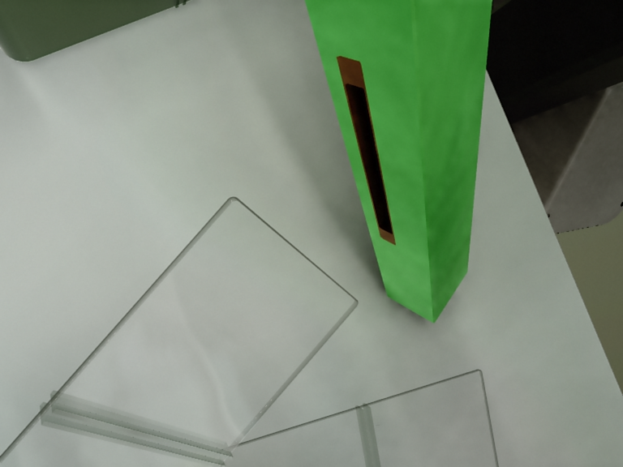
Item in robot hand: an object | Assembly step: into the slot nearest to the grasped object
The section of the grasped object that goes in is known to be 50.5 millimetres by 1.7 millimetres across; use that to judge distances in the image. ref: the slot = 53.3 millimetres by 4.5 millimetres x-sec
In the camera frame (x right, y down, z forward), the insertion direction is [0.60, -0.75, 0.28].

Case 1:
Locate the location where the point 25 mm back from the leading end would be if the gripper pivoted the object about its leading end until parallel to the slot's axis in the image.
(236, 345)

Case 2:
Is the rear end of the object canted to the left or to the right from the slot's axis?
Left

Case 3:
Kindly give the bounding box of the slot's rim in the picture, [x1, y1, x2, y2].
[344, 83, 392, 234]

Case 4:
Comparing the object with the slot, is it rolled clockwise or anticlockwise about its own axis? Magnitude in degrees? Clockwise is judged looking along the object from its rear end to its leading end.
17.8° anticlockwise

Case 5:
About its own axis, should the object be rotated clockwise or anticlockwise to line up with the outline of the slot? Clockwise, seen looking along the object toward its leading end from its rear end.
Clockwise

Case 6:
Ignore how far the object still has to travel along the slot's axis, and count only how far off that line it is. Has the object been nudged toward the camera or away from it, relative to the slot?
Away from it

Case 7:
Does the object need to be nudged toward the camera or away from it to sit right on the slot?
Toward it

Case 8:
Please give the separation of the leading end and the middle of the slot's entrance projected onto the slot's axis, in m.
0.0248

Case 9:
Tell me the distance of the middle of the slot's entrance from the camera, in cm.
10.7 cm

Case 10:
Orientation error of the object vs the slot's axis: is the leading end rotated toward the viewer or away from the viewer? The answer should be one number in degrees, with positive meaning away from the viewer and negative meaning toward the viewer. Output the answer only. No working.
-14.4

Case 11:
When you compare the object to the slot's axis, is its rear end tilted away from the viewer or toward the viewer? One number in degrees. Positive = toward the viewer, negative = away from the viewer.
-14.4

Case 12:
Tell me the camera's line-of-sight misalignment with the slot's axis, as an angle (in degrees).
62.9

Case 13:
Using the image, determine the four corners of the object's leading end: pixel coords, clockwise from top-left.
(232, 193), (357, 299), (361, 303), (235, 196)

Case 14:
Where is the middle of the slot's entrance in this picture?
(373, 173)

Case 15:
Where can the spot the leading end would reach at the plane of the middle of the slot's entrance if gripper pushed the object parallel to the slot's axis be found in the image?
(366, 179)

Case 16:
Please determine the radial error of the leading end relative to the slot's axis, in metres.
0.0048
